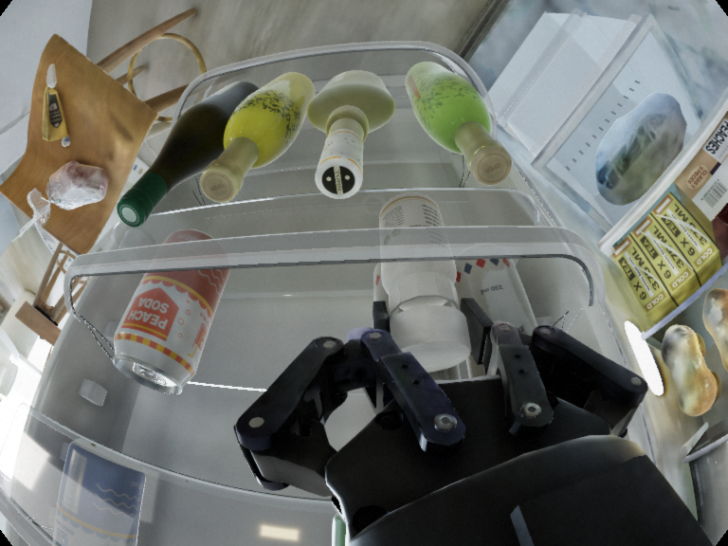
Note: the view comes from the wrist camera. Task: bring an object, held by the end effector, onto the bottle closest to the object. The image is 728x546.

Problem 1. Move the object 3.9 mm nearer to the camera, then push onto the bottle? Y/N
No. Tilt the object's back end 4.2° nearer to the camera, pivoting on its leading end. Then make that move, and guide it straight on.
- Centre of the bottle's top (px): (424,317)
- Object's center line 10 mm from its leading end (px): (427,343)
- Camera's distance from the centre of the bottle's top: 16.3 cm
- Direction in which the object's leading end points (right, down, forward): [-0.01, -0.79, 0.62]
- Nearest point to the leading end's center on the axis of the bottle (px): (425,322)
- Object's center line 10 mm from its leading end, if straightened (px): (427,343)
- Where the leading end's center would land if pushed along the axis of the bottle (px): (424,321)
